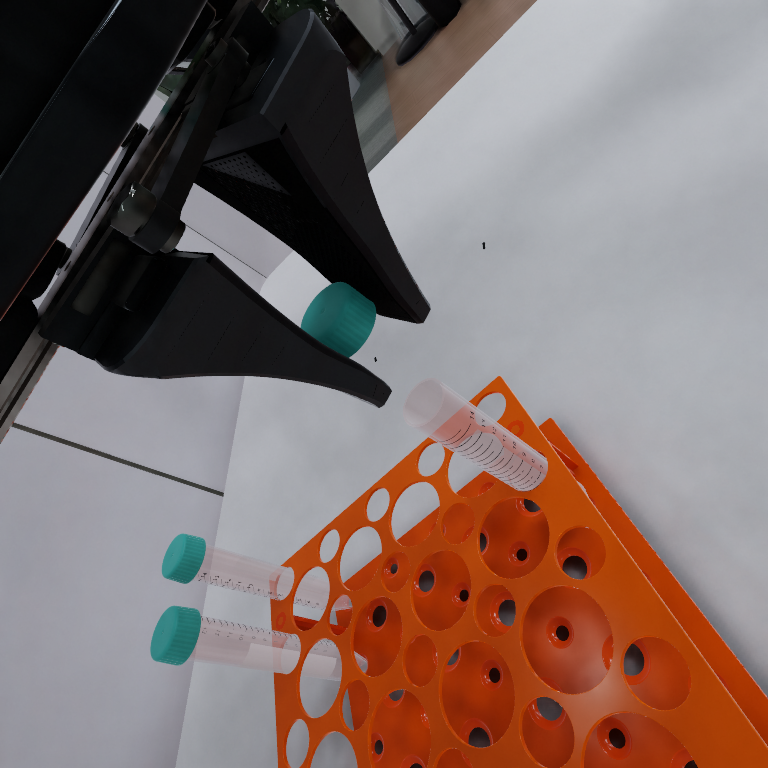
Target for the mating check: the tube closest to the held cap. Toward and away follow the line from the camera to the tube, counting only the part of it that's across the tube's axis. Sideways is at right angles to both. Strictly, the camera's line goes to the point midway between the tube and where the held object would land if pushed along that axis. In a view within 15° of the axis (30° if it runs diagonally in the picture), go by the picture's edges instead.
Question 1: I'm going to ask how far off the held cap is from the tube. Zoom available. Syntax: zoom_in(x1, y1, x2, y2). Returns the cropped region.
zoom_in(280, 260, 480, 460)
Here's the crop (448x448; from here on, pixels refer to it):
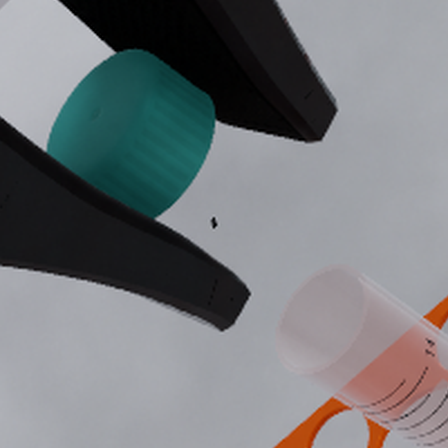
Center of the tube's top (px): [320, 317]
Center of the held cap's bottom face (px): [156, 157]
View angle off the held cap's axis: 59°
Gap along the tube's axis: 29.6 mm
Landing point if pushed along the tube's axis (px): [304, 263]

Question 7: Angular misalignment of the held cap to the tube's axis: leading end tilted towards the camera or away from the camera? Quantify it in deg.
4° away

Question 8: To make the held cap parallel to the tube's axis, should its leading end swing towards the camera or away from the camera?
Towards

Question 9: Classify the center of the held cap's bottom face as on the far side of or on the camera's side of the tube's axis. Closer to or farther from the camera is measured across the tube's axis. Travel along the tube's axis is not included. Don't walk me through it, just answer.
Far side

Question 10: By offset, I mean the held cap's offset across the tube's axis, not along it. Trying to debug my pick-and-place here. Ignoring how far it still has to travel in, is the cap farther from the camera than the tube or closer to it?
Farther

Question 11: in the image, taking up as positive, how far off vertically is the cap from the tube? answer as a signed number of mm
+4.9 mm
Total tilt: 4°
